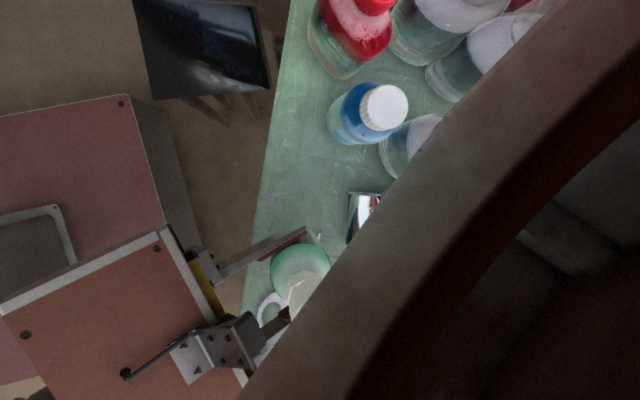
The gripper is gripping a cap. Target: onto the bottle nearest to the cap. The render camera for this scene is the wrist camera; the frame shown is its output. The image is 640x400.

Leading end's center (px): (316, 304)
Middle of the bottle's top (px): (307, 299)
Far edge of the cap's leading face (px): (323, 329)
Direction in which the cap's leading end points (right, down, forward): [-0.12, -0.06, 0.99]
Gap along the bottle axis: 17 mm
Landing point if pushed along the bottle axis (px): (313, 292)
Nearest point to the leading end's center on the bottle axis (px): (310, 311)
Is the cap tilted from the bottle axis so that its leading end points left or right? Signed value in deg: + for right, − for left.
0
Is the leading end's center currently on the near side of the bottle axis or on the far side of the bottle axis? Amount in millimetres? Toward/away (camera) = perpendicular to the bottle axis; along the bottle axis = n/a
3 mm to the near side
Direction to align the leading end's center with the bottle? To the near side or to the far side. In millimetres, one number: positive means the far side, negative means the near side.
3
